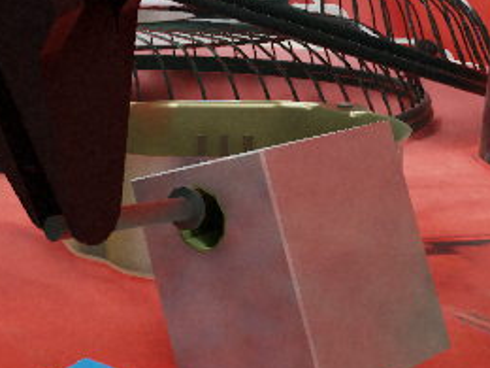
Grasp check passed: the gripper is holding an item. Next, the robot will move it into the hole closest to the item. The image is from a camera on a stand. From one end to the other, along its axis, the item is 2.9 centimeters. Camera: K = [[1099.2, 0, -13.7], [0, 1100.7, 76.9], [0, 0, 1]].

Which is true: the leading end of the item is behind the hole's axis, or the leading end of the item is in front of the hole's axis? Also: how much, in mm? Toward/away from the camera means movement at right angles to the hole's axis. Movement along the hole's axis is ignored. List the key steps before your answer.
Leading end at (193, 206), hole at (199, 219)
Gap along the axis ≈ 1.7 mm
Pushed straight in, it lands at (201, 204)
Its miss has a component of 5.4 px toward the viewer
Scale that way ≈ 5.25 px/mm
Offset = 5.4 / 5.25 = 1.0 mm
Final answer: 1.0 mm in front
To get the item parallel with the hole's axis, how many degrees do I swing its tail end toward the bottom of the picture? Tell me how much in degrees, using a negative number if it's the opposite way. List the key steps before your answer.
Leading end at (193, 206)
20 mm back along its center line: (99, 221)
If it were straight, that would be at (98, 233)
The difference has a component of 10.6 px toward the top of the picture
At about 7.61 px/mm, that's 10.6 / 7.61 = 1.4 mm
Its tail end leans asin(1.4 / 20) = 4° that way, so its leading end points toward the bottom of the picture
Final answer: +4
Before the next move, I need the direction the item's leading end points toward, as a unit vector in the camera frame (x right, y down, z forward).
[0.75, -0.02, 0.66]
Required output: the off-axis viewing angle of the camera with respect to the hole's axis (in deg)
41
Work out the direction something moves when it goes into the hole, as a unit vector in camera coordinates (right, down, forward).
[0.76, -0.10, 0.64]
